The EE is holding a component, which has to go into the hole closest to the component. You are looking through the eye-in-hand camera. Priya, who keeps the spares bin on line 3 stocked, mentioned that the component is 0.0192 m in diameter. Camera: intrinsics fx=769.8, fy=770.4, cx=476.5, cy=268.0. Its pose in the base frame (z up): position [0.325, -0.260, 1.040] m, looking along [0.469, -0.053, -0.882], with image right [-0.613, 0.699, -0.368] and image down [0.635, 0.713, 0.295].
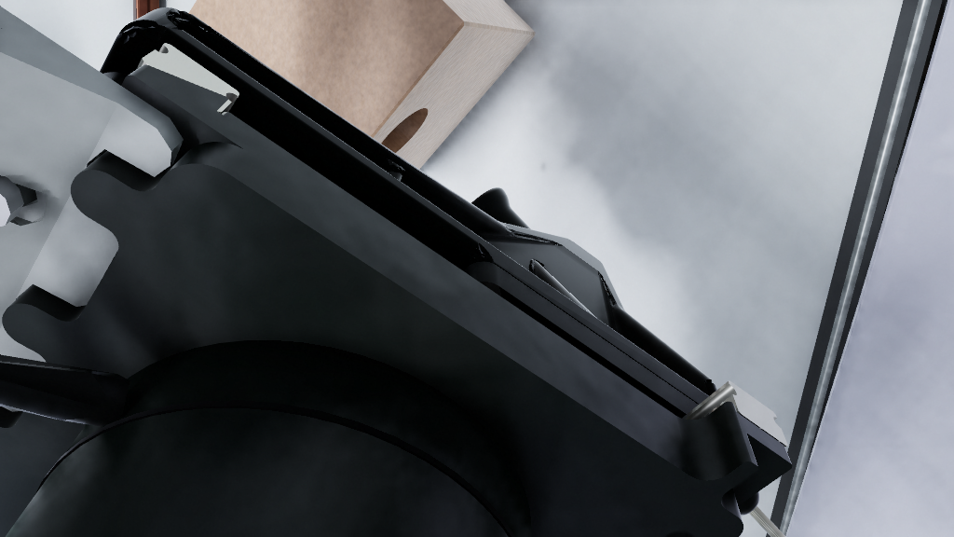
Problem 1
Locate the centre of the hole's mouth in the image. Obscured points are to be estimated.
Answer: [400, 136]
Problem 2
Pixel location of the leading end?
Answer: [470, 210]
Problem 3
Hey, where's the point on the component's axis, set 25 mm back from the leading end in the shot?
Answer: [538, 282]
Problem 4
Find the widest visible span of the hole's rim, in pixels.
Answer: 77
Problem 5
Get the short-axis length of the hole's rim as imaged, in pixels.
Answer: 19
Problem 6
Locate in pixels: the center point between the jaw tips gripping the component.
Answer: [527, 266]
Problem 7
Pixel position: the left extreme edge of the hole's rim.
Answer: [372, 164]
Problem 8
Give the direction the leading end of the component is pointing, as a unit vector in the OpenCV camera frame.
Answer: [-0.68, -0.72, 0.13]
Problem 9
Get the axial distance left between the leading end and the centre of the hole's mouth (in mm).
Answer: 27.3
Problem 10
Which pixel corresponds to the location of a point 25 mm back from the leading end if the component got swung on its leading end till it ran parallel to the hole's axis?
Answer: [539, 280]
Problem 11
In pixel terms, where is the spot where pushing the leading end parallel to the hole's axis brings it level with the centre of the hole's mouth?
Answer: [395, 134]
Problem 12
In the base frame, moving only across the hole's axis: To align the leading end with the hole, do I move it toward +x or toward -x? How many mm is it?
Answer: 2.0 mm +x
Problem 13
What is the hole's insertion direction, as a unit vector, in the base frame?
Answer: [0.00, -1.00, 0.00]
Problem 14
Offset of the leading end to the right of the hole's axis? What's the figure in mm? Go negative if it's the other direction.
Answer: -0.4
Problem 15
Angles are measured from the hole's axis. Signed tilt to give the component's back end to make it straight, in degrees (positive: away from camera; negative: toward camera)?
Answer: +4°
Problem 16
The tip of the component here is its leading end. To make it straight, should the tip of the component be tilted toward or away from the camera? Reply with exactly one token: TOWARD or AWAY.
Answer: TOWARD
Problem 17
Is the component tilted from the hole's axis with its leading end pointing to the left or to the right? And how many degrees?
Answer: 1 degree right
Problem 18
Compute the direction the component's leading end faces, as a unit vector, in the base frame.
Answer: [0.02, -1.00, -0.08]
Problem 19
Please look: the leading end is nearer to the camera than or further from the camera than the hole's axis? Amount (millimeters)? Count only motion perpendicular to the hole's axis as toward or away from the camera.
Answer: 5.6 mm nearer
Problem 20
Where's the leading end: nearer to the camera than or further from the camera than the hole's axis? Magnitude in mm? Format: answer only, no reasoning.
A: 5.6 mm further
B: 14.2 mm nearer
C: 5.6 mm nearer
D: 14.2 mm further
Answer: C
